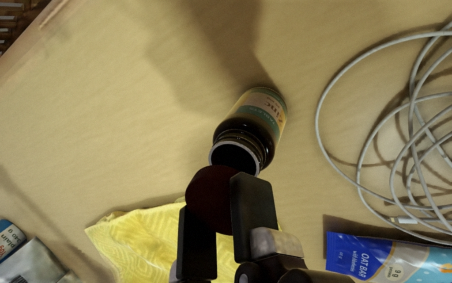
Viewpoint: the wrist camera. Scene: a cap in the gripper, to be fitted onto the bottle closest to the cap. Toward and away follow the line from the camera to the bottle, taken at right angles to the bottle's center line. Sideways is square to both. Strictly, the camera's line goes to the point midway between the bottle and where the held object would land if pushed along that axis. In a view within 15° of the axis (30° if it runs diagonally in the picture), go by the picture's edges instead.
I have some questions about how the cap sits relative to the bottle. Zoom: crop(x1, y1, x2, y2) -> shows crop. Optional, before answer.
crop(160, 100, 310, 250)
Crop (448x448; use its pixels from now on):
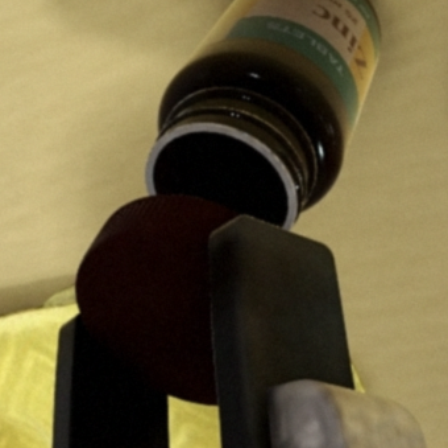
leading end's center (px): (198, 284)
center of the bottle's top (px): (217, 193)
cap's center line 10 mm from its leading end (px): (178, 324)
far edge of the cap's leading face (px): (165, 345)
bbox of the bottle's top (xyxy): [143, 124, 296, 256]
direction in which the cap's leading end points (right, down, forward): [0.35, -0.52, 0.78]
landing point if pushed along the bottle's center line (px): (245, 190)
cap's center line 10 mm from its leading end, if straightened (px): (179, 323)

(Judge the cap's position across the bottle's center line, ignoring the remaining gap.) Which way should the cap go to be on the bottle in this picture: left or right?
left

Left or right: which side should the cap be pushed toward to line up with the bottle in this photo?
left

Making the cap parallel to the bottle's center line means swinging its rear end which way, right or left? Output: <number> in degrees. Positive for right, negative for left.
0

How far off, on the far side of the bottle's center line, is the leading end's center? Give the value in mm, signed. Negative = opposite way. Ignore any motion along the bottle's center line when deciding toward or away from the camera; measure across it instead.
-4.4

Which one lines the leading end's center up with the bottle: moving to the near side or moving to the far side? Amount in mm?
far side, 4.4 mm
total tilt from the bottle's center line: 1°
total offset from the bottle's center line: 6.6 mm
